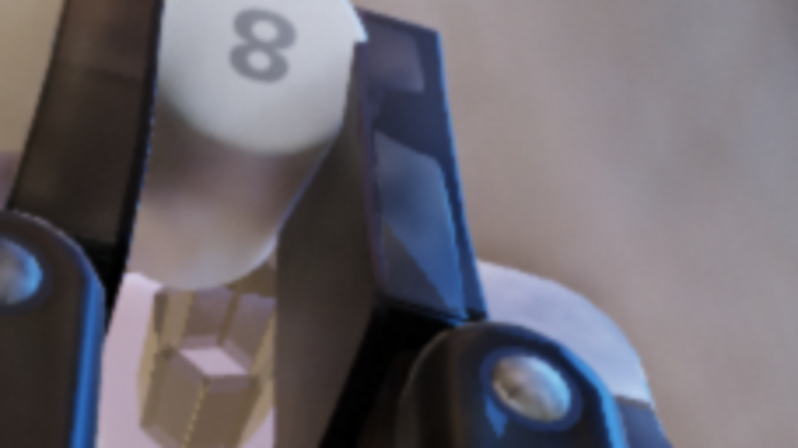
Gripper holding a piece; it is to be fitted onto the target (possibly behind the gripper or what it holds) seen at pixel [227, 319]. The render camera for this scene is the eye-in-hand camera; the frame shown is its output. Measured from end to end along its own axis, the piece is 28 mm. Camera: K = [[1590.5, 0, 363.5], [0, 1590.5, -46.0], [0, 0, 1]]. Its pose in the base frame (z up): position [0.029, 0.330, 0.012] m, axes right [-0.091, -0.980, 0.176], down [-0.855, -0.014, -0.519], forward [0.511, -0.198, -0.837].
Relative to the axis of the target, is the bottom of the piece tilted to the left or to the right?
Left
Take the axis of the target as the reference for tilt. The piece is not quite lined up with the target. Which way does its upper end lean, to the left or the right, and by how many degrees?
To the right, 6°
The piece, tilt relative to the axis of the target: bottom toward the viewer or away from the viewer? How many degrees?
Toward, 2 deg
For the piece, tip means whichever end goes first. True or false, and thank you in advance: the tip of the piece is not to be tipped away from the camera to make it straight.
False
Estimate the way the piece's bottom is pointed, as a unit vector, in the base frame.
[0.00, 0.11, -0.99]
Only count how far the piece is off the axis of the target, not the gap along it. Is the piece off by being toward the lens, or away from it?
Away from the lens, 8.0 mm.
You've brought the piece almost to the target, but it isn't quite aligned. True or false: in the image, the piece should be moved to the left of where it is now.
False
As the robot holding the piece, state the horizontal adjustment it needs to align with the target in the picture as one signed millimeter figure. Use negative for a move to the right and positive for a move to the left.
-6.1 mm
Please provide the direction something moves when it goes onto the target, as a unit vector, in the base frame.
[0.00, 0.00, -1.00]
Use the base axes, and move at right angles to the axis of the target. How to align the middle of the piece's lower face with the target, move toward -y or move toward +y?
-y
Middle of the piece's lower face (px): [188, 192]
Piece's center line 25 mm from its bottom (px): [253, 61]
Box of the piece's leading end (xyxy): [86, 101, 286, 290]
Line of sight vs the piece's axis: 26 deg
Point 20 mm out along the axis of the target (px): [254, 234]
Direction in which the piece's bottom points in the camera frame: [-0.29, 0.52, 0.81]
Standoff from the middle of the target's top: 6.1 mm
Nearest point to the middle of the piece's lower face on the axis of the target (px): [234, 295]
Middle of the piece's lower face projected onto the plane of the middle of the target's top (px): [182, 219]
